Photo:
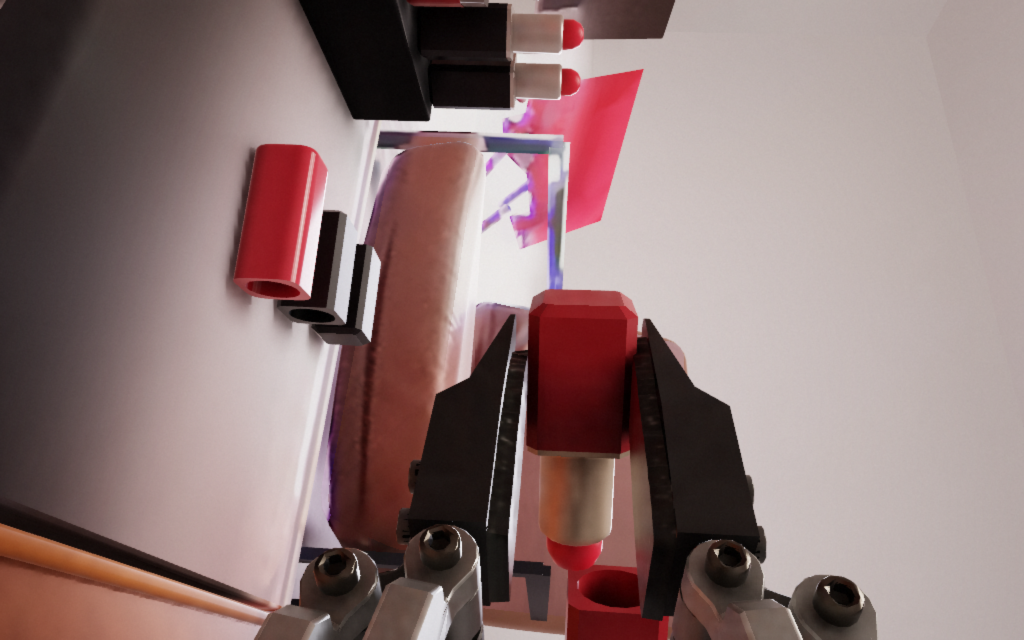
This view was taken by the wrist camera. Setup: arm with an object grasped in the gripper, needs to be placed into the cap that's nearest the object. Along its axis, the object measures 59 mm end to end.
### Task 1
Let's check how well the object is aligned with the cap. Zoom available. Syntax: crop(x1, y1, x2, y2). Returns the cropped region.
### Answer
crop(450, 350, 740, 640)
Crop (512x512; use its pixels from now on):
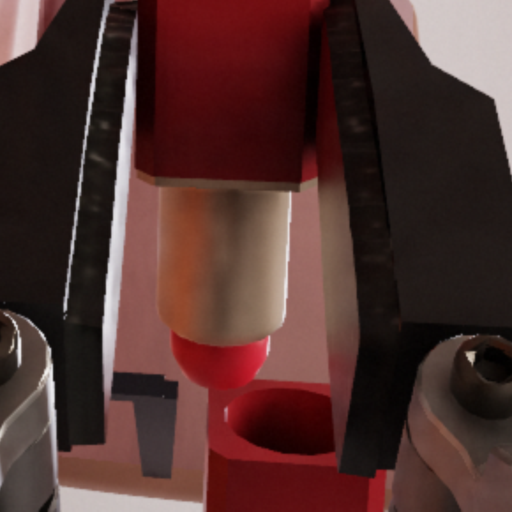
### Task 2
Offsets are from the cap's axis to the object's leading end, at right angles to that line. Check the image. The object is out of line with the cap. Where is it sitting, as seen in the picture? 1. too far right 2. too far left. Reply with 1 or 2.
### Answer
2
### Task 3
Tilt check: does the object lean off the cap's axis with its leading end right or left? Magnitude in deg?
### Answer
1° right
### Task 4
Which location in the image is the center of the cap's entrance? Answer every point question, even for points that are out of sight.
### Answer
(293, 420)
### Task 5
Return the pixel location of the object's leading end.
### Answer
(218, 380)
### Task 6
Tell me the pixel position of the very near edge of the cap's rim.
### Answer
(293, 455)
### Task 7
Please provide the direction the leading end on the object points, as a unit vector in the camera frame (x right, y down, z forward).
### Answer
[-0.01, 0.97, 0.23]
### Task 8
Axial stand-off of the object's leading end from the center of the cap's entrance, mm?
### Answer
4.3 mm
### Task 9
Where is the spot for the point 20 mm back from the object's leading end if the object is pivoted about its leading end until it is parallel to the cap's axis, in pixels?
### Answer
(225, 223)
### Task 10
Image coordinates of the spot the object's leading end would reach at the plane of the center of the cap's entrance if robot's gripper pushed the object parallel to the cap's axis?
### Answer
(216, 413)
